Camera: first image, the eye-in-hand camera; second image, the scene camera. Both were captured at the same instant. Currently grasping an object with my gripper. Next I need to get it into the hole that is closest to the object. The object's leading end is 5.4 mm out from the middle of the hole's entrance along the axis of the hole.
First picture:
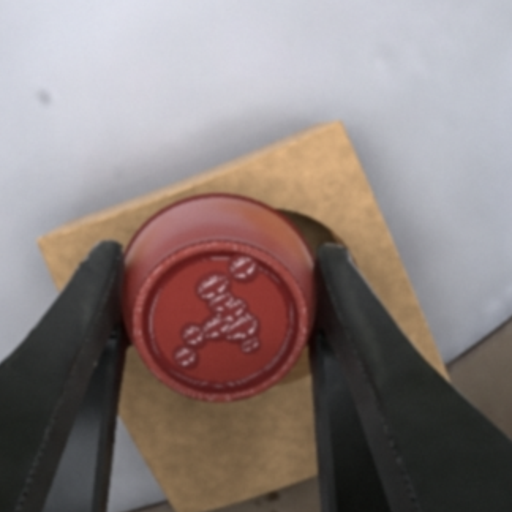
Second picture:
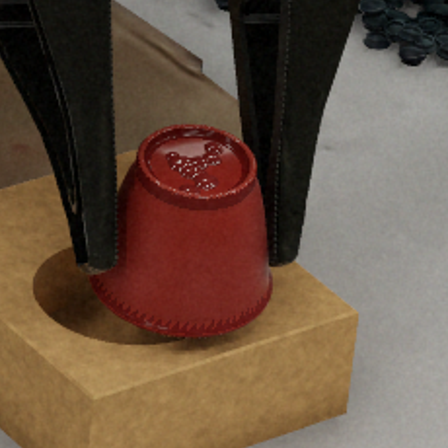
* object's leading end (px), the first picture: (218, 289)
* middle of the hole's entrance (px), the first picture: (265, 301)
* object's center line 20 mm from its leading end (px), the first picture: (219, 308)
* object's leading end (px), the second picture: (180, 279)
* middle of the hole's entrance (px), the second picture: (128, 291)
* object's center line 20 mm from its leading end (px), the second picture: (190, 204)
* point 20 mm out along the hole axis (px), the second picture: (136, 211)
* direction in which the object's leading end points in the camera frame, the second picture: [-0.15, 0.76, 0.63]
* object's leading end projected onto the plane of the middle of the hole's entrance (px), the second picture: (177, 301)
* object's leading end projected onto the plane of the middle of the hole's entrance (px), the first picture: (218, 282)
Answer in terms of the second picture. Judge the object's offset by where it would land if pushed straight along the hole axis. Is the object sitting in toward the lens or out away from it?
in
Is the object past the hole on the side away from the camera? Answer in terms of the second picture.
No
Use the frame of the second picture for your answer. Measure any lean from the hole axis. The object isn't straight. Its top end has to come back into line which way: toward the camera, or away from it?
away
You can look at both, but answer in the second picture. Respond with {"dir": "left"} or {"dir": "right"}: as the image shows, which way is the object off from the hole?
{"dir": "right"}
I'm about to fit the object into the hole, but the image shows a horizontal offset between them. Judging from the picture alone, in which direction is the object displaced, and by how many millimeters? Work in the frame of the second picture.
Right, 10.5 mm.
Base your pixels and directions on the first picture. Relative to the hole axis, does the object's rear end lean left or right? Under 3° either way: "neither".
neither
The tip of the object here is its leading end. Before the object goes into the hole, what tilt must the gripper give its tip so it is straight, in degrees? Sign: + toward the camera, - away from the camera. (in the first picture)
+6°
